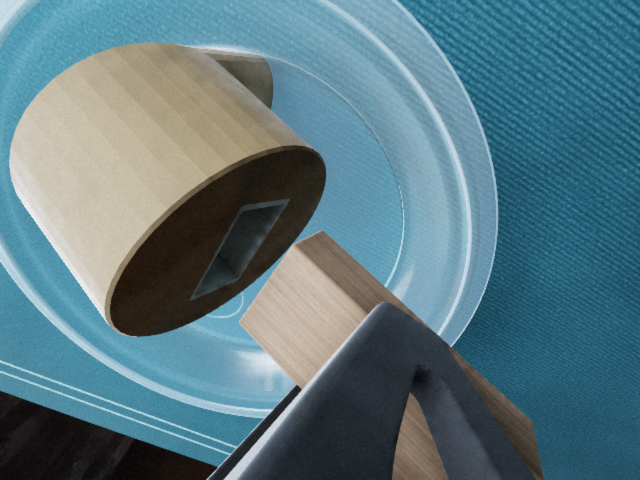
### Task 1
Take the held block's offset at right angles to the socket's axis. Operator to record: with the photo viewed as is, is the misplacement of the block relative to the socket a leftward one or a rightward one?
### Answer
Rightward
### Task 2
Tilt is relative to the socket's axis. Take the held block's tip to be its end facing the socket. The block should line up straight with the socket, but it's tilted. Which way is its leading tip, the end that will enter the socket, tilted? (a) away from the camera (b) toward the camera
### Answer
b
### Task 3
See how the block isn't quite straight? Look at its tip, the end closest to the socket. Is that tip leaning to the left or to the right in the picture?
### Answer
Left
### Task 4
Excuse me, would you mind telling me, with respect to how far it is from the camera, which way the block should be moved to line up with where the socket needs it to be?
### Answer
Farther from the camera
